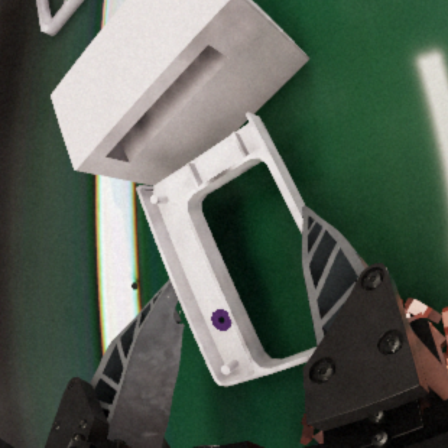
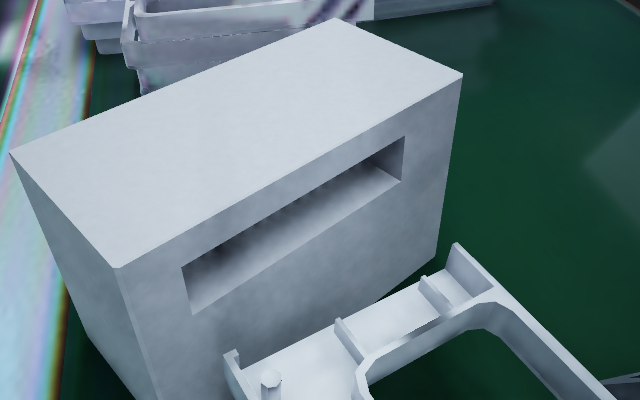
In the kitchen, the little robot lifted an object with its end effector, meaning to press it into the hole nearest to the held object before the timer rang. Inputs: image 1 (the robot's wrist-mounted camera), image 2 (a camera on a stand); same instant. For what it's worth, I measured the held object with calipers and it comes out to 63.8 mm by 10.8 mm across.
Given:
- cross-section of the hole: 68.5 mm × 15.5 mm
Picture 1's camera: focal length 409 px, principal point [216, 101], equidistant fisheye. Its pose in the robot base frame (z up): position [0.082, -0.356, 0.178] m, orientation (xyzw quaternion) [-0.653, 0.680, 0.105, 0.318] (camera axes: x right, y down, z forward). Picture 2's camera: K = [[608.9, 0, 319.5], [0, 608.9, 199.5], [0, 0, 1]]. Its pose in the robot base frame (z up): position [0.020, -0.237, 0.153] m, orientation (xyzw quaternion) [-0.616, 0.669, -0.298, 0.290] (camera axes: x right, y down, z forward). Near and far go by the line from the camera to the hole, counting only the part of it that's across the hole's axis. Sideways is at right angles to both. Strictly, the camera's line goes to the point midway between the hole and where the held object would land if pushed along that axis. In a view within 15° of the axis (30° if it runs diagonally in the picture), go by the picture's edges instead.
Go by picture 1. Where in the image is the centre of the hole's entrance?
[165, 109]
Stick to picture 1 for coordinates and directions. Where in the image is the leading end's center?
[194, 154]
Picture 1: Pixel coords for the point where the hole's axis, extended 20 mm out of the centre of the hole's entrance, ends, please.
[184, 143]
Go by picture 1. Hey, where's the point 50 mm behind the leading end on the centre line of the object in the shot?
[242, 262]
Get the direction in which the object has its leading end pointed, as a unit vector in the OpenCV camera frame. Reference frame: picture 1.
[-0.39, -0.81, 0.45]
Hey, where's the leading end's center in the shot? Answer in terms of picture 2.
[349, 307]
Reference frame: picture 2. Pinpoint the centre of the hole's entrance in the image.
[307, 217]
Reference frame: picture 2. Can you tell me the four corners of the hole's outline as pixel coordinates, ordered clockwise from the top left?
[181, 267], [405, 135], [400, 181], [192, 315]
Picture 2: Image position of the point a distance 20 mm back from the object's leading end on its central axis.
[401, 374]
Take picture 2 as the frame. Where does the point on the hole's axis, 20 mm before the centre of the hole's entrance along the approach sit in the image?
[367, 261]
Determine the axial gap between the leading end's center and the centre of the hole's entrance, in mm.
19.2 mm
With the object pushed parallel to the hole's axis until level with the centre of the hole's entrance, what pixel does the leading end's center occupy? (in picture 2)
[295, 263]
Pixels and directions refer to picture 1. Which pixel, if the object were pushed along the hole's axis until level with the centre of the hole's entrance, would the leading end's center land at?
[176, 123]
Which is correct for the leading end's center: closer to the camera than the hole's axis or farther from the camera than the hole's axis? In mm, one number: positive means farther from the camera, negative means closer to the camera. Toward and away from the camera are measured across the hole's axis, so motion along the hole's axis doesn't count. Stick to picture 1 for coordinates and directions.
13.2
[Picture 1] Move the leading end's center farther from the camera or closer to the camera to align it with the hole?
Closer
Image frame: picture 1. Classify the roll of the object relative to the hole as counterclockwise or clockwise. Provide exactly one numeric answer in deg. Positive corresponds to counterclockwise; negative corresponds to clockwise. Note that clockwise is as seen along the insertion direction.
-1
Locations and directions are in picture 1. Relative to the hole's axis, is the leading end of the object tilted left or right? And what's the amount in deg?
Right, 7 degrees
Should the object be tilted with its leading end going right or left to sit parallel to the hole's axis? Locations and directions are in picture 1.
Left
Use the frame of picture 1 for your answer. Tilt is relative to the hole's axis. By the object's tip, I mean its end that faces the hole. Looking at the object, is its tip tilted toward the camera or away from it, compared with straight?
toward
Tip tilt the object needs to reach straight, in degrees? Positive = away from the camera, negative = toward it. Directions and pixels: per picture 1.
+9°
